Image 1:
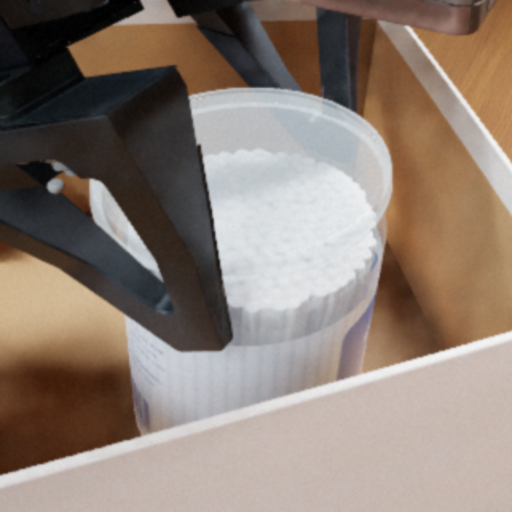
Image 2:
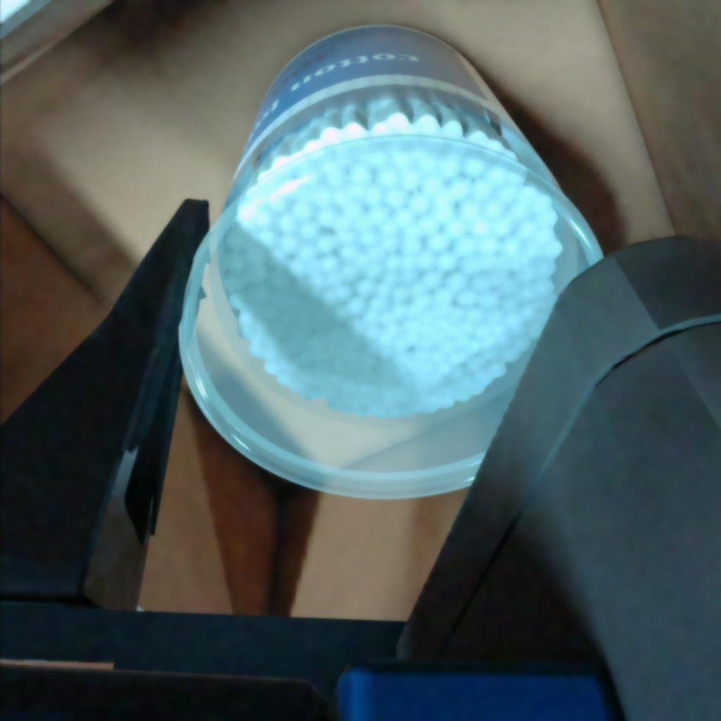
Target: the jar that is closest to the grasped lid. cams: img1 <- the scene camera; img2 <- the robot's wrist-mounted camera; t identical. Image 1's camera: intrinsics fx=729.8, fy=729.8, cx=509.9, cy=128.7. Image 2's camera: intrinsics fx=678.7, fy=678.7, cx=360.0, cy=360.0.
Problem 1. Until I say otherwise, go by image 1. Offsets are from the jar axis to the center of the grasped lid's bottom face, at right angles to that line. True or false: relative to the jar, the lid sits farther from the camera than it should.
True

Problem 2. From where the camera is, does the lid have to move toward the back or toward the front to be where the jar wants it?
front

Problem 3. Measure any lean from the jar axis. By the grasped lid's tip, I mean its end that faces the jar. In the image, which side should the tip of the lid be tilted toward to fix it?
Left
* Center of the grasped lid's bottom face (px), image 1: (250, 179)
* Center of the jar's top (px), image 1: (259, 219)
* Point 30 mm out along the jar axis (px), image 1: (263, 139)
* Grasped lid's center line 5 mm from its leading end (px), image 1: (249, 165)
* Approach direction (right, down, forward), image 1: [-0.22, 0.81, 0.55]
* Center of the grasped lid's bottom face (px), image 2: (395, 340)
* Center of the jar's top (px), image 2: (393, 288)
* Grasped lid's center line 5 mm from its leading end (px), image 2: (397, 357)
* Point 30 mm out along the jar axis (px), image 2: (404, 374)
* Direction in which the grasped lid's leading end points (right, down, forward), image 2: [-0.03, -0.63, 0.77]
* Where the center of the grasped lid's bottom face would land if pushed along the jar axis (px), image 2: (390, 302)
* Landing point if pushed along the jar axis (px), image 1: (249, 216)
